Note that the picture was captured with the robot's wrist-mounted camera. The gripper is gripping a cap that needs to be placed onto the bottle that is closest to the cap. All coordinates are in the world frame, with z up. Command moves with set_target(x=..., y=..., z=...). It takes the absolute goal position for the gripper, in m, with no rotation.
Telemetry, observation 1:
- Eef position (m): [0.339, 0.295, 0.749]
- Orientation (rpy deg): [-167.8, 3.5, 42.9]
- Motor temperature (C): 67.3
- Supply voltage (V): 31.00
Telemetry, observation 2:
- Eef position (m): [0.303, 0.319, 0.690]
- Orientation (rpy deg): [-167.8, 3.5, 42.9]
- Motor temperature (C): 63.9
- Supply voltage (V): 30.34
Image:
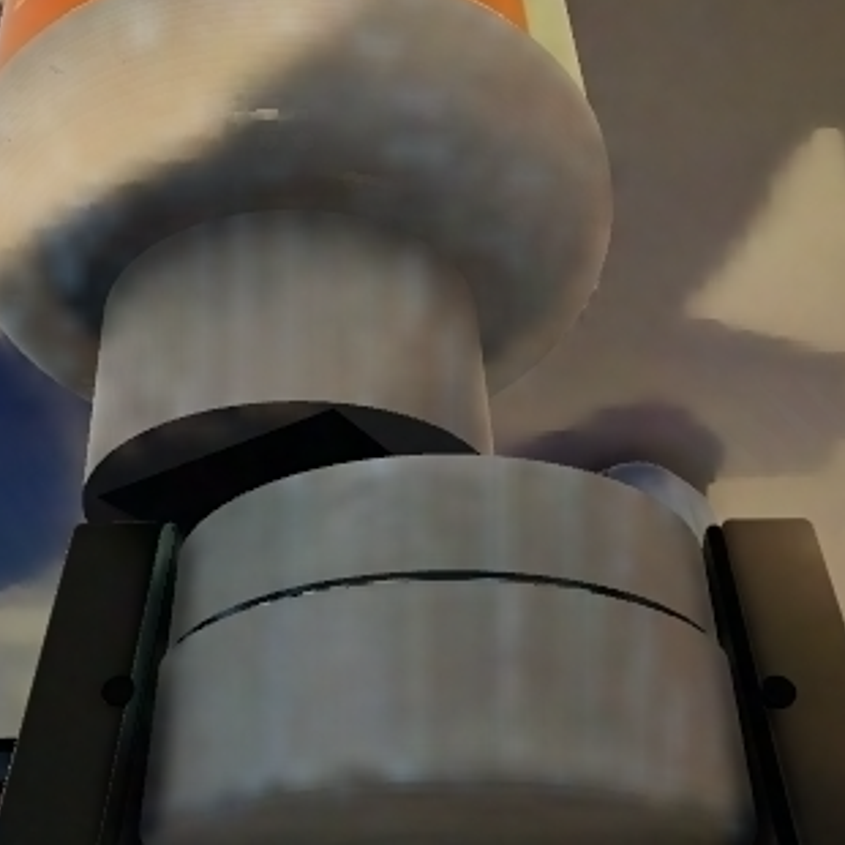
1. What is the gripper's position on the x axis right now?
0.303 m
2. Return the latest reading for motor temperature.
63.9 C
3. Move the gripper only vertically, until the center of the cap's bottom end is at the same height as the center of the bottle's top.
set_target(x=0.303, y=0.319, z=0.684)
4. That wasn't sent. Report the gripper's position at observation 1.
[0.339, 0.295, 0.749]
